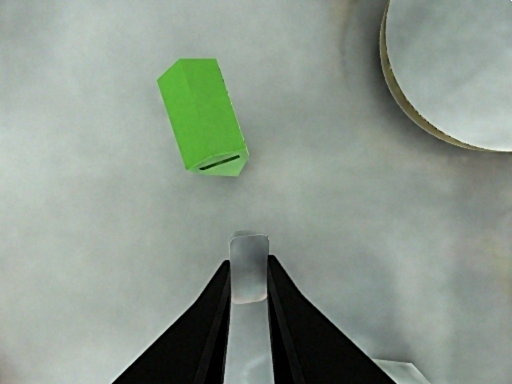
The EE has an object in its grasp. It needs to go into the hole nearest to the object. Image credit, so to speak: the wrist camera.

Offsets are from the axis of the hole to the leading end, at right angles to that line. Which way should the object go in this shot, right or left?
It should go left.

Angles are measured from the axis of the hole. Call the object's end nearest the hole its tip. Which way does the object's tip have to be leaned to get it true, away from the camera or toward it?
Away

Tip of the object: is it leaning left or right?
Right.

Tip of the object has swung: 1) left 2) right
2
